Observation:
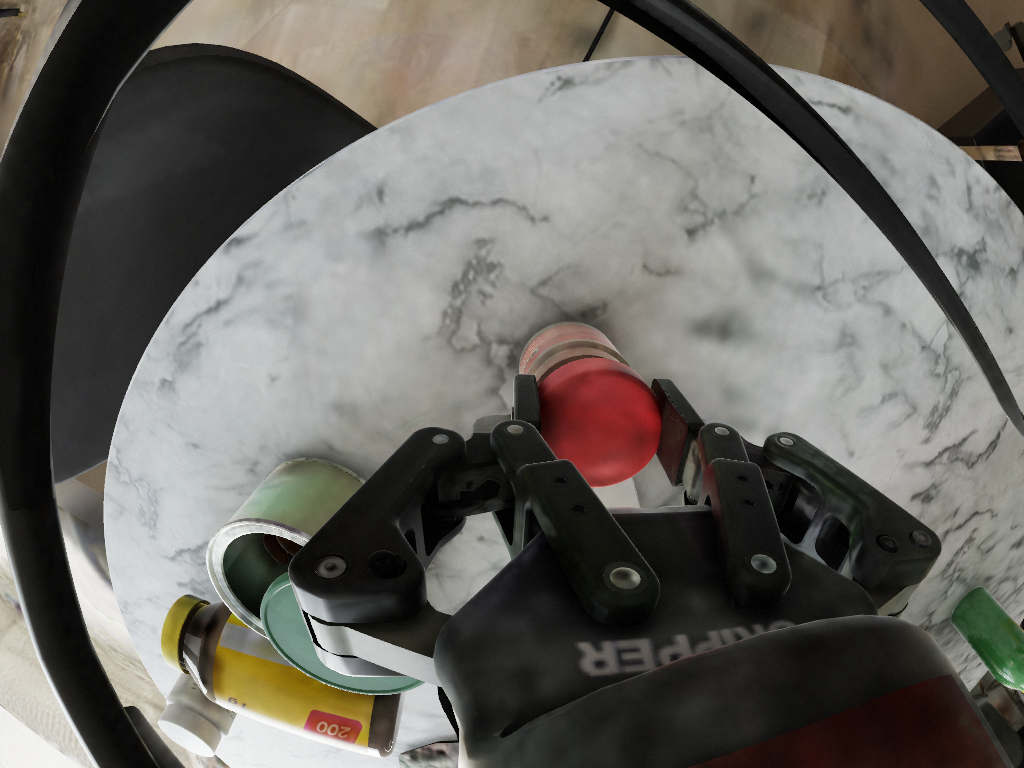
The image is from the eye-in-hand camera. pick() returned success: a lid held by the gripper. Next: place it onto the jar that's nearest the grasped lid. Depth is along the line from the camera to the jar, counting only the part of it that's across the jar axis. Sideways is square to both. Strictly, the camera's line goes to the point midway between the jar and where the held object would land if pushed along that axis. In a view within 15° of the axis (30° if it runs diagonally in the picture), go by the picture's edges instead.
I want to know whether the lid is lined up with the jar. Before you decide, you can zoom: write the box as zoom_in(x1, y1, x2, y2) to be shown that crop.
zoom_in(470, 350, 670, 550)
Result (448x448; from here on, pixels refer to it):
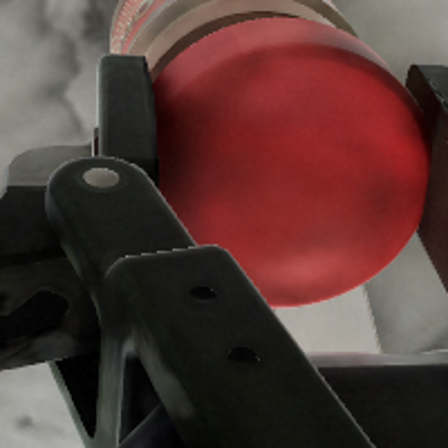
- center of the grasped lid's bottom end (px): [274, 151]
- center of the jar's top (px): [260, 130]
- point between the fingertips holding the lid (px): [268, 110]
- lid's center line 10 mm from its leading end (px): [286, 181]
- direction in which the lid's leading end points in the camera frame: [-0.03, -0.39, 0.92]
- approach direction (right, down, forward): [0.02, -0.33, 0.94]
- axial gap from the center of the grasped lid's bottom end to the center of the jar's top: 10.5 mm
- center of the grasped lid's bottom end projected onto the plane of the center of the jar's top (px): [265, 125]
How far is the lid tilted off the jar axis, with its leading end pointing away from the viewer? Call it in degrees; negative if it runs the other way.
-4
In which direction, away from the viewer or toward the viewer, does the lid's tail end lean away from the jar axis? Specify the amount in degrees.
4° away
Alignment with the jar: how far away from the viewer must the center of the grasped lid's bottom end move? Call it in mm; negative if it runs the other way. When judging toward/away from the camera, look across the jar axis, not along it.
+0.6
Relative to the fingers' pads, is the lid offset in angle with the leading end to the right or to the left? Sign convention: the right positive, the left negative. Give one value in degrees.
-1
